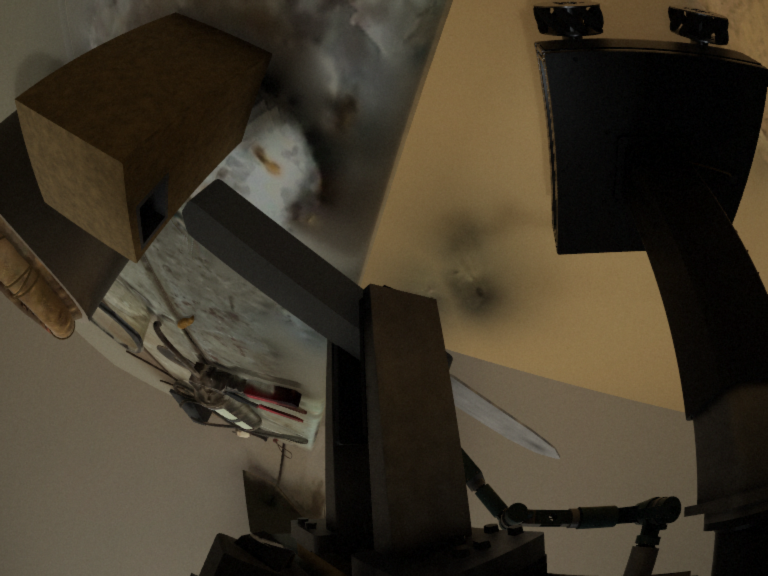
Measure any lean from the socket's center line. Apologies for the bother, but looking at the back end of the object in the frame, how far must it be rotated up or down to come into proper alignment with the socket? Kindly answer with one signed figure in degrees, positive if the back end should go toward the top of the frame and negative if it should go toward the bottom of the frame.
+8.4°
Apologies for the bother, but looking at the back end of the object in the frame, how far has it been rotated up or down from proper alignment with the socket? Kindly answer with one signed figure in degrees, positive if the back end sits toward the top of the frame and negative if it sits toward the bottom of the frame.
-8.4°
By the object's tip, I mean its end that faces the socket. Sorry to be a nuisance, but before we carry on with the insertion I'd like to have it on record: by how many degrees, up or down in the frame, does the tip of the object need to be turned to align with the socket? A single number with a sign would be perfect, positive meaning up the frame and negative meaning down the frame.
-8.4°
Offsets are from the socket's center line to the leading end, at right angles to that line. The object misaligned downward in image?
No
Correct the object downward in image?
Yes
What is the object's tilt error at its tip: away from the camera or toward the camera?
The tip is off by 5.3° away from the camera.
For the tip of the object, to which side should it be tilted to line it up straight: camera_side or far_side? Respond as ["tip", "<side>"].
["tip", "camera_side"]
